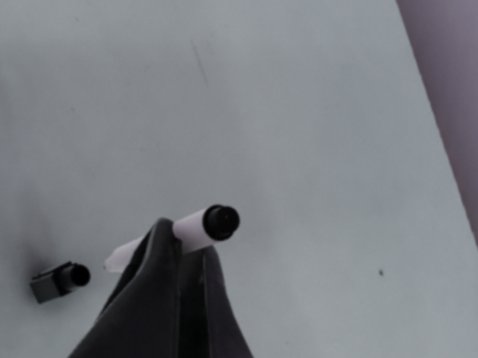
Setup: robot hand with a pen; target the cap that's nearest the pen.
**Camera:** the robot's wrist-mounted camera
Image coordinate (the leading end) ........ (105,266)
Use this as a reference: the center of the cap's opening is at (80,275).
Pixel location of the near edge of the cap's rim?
(72,278)
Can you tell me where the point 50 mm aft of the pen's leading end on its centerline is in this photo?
(162,245)
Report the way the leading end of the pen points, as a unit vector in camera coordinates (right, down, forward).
[-0.42, 0.18, 0.89]
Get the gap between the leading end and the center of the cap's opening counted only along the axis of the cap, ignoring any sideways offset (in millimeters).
26 mm
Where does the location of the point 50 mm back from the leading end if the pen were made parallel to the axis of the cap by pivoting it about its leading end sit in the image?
(186,237)
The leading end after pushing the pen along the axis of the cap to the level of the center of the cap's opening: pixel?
(73,278)
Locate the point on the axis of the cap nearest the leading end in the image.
(113,263)
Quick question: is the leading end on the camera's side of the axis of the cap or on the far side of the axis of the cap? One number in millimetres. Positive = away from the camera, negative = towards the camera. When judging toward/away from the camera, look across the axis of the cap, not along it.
-4
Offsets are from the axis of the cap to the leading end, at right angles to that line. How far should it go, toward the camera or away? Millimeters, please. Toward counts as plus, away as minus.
-4 mm
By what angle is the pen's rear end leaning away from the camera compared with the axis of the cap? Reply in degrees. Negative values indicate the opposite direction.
-11
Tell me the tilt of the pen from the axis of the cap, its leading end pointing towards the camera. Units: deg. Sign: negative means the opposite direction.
-11
